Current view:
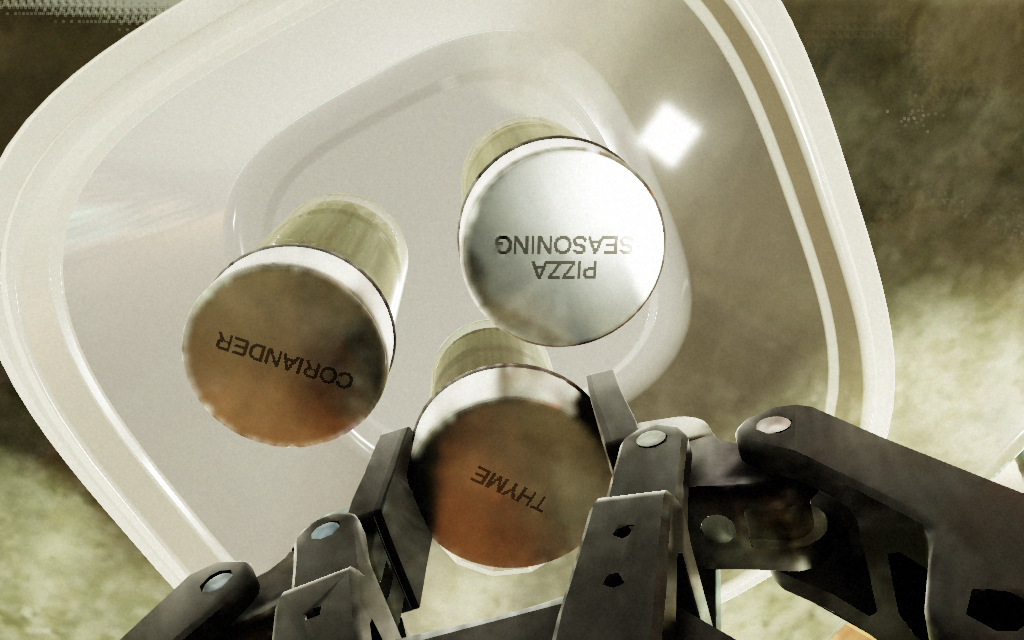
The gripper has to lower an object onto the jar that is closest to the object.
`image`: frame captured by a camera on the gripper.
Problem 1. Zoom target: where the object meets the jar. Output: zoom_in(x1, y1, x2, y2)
zoom_in(310, 190, 750, 630)
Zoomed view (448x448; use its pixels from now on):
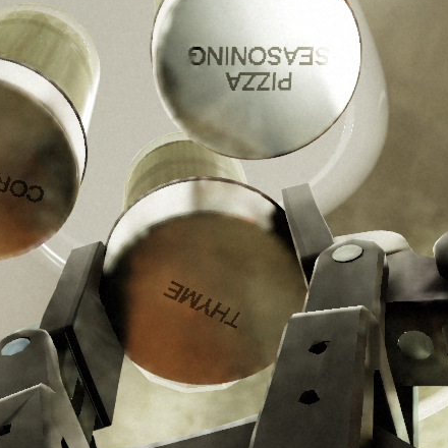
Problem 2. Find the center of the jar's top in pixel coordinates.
[199, 329]
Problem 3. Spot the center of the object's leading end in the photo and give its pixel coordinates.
[203, 265]
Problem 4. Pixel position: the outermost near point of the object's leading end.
[193, 175]
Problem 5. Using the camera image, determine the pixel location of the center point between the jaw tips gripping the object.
[200, 253]
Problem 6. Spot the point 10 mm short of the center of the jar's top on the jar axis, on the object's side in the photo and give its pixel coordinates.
[202, 356]
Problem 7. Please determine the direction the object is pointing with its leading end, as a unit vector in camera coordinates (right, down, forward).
[-0.01, -0.39, 0.92]
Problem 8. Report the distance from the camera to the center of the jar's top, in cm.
18.1 cm
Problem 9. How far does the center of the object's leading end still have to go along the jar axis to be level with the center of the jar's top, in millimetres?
5.3 mm
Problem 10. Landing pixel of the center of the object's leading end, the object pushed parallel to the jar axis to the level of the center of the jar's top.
[202, 253]
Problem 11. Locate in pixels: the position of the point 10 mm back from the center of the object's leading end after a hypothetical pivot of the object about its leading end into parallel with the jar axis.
[207, 290]
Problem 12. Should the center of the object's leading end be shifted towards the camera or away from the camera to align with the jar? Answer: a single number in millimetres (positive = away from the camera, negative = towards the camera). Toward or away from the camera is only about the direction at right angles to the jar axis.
20.6
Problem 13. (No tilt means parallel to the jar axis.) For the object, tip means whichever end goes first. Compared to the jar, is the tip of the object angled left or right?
Right.
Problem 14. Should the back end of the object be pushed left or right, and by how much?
Right, 4°
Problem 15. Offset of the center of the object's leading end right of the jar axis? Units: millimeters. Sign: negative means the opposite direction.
2.7
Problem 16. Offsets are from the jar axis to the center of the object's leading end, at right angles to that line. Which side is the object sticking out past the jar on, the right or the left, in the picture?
right
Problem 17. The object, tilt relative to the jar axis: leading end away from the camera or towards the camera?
towards
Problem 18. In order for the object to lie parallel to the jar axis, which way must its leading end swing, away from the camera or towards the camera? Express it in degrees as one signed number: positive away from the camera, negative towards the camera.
2
